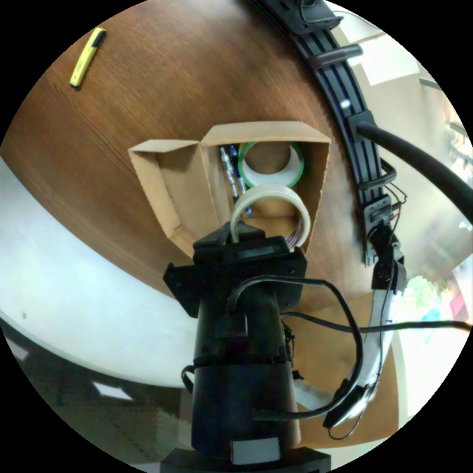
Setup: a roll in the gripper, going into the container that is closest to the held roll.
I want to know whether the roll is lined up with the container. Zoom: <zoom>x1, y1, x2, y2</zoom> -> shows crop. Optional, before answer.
<zoom>110, 90, 360, 340</zoom>
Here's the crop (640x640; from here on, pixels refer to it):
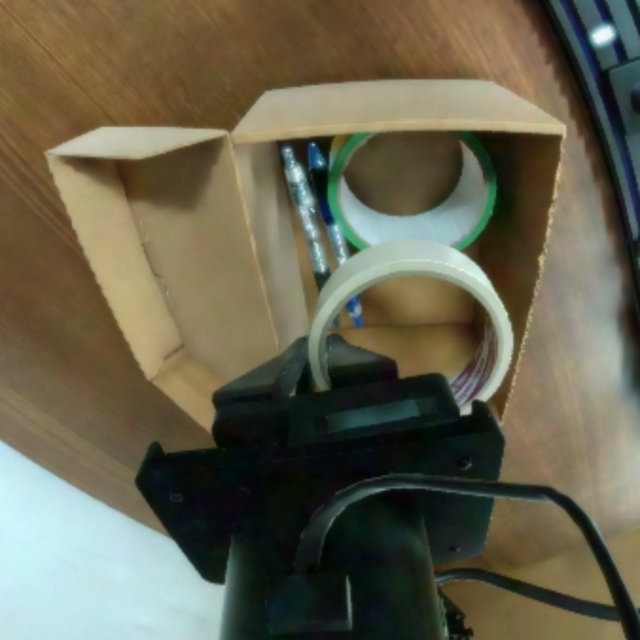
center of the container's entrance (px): (404,313)
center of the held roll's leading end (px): (407,328)
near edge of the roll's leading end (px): (392,240)
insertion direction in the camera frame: [0.03, -0.73, 0.69]
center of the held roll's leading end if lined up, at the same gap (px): (406,325)
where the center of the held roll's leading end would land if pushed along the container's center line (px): (405,316)
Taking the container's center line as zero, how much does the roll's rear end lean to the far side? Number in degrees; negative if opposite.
-10
